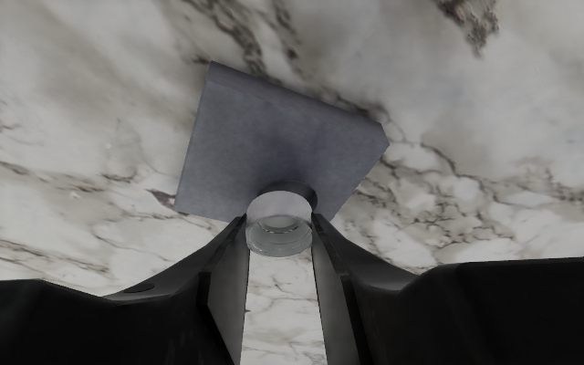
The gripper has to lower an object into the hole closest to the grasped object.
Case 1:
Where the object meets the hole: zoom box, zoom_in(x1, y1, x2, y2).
zoom_in(210, 120, 360, 270)
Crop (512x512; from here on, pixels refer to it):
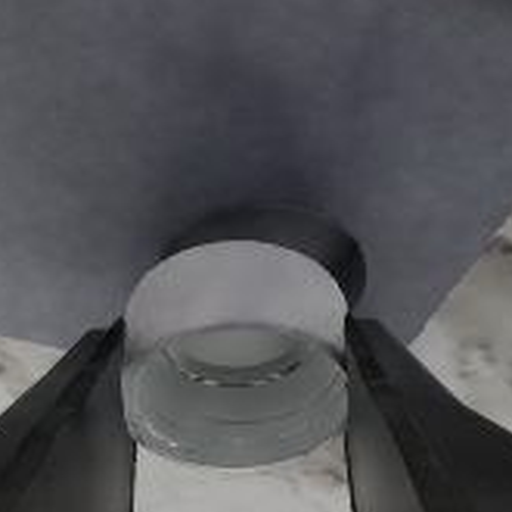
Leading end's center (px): (236, 314)
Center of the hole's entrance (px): (260, 279)
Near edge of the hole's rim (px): (259, 201)
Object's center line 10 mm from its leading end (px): (238, 372)
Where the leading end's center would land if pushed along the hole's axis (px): (235, 243)
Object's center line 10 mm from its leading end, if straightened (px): (237, 373)
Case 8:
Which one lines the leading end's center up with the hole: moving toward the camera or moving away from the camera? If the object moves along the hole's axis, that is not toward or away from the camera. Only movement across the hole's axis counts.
Away
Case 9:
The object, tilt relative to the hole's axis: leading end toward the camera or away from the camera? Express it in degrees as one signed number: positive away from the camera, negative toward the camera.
0.4
